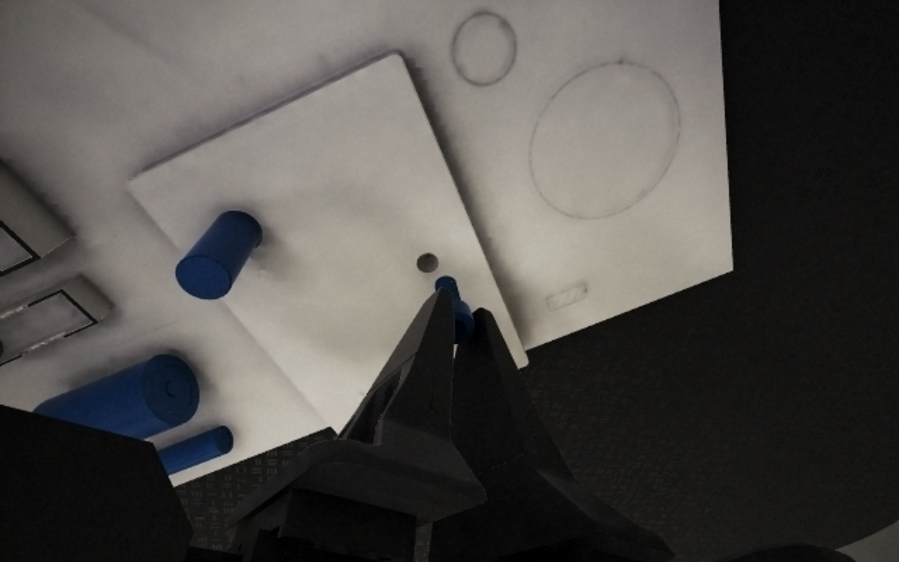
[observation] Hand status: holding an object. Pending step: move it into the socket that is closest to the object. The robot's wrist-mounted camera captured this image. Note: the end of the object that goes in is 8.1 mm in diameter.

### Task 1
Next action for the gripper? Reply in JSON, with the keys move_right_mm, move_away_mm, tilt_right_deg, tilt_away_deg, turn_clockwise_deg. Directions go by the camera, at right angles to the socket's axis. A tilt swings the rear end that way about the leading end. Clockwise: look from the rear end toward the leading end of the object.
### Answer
{"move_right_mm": -5.3, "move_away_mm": 1.7, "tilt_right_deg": 0, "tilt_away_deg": 1, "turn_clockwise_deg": 0}
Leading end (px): (445, 284)
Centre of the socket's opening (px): (427, 263)
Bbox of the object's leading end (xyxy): [434, 274, 456, 294]
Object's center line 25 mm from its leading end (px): (454, 323)
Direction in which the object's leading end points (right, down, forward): [-0.12, -0.49, 0.86]
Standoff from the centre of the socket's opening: 21.4 mm
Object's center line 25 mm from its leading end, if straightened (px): (454, 324)
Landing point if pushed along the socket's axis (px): (439, 257)
